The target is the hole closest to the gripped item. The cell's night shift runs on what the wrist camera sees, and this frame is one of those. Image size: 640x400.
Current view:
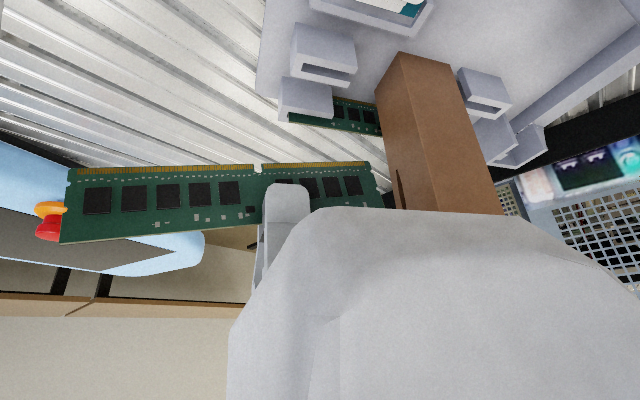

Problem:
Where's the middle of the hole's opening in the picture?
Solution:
(401, 194)

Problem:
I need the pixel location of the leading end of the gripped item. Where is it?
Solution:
(376, 185)

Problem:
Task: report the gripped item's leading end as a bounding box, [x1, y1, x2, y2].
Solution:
[368, 160, 386, 212]

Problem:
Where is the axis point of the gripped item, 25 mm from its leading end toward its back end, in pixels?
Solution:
(334, 188)

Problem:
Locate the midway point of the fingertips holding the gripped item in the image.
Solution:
(281, 197)

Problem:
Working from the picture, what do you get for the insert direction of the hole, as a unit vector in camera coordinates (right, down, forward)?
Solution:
[0.95, 0.08, 0.30]

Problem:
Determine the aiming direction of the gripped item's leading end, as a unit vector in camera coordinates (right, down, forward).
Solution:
[0.93, -0.07, 0.36]

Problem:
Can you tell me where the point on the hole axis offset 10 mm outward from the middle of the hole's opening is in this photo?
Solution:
(385, 192)

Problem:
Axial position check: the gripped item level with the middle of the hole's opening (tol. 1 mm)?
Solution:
no

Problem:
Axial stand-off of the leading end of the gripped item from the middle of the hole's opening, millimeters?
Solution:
16 mm

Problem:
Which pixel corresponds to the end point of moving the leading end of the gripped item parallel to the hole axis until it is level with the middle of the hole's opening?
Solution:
(402, 188)

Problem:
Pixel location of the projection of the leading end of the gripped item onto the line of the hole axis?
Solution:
(375, 191)

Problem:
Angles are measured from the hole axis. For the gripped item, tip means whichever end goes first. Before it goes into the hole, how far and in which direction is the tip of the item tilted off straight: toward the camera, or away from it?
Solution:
5° away from the camera

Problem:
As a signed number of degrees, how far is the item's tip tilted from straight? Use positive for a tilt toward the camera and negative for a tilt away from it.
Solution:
-5°

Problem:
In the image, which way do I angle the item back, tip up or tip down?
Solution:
Tip down

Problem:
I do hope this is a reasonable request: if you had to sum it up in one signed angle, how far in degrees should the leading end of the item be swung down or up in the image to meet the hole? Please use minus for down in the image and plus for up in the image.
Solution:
-8°

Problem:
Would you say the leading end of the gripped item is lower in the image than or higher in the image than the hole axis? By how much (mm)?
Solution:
higher, 3 mm

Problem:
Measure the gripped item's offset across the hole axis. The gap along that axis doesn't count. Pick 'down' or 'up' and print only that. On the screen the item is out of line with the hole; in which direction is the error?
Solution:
up

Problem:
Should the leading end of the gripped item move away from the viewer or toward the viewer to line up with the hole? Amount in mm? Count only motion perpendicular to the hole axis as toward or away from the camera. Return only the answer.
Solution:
0 mm

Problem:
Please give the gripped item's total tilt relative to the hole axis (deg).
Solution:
10°
